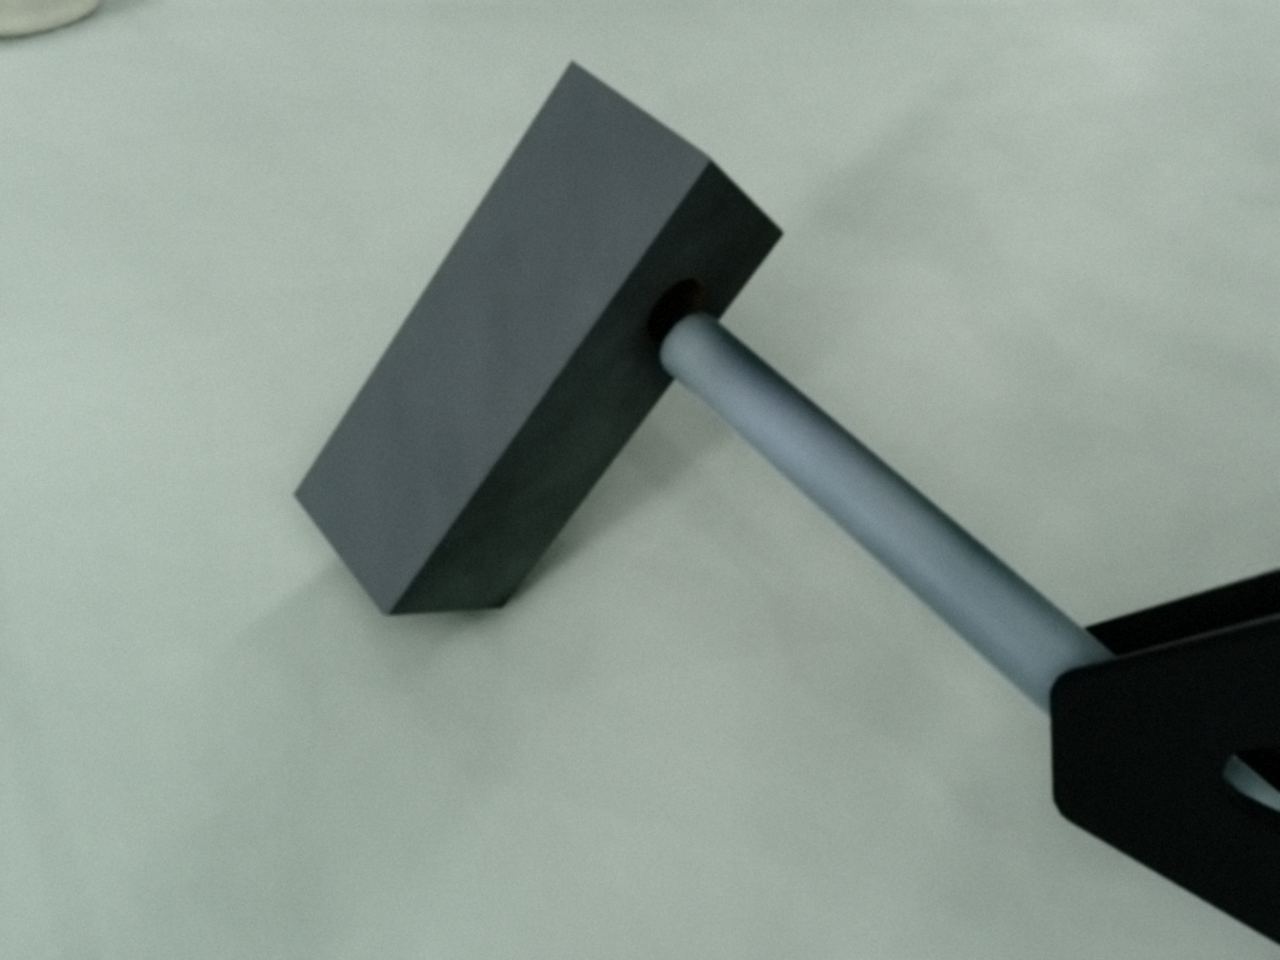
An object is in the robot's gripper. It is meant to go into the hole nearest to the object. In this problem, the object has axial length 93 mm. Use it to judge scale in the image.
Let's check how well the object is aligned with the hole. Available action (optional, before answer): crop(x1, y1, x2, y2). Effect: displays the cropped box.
crop(590, 210, 930, 550)
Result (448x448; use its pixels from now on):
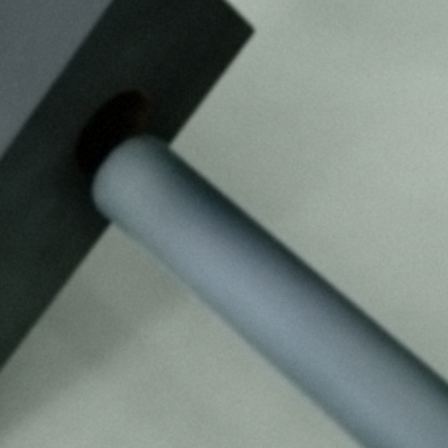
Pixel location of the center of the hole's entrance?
(112, 133)
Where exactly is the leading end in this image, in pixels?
(121, 167)
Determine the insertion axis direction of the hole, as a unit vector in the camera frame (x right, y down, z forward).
[-0.65, -0.63, 0.42]
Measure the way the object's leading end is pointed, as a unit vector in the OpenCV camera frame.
[-0.63, -0.64, 0.43]
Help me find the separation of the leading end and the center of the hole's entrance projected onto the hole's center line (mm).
2.8 mm
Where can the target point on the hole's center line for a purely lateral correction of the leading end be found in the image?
(129, 148)
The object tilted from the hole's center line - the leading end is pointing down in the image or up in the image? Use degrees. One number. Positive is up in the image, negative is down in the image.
1
